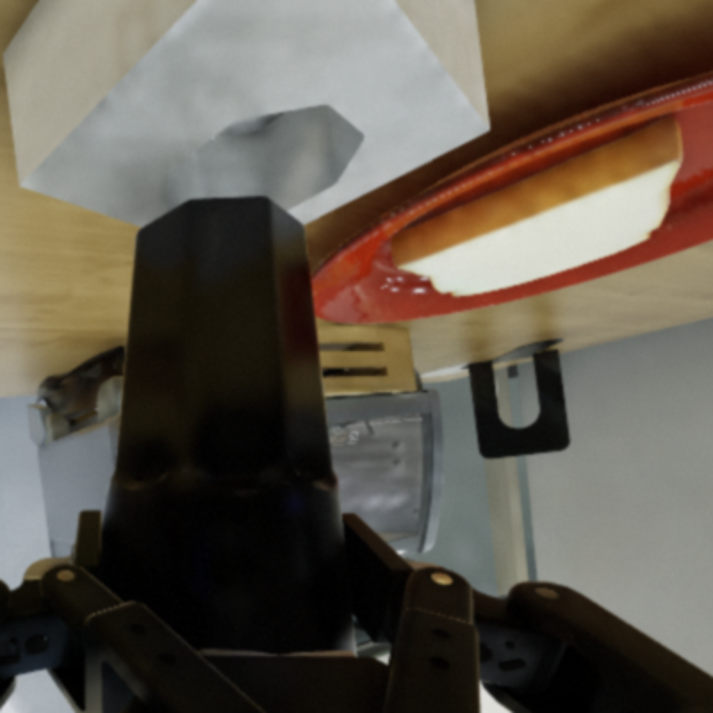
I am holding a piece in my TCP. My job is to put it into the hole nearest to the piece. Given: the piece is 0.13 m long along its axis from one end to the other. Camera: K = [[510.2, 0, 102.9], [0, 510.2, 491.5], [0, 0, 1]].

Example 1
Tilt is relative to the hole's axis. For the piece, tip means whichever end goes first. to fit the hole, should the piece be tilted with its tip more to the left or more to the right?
left
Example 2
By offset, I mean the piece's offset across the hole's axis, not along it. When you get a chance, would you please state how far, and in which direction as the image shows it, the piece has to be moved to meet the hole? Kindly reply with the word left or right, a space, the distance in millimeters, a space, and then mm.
right 15.1 mm
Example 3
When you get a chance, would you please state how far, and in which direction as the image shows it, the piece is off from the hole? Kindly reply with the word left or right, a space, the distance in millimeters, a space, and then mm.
left 15.1 mm
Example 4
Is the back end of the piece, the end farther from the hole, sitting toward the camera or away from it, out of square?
Toward the camera
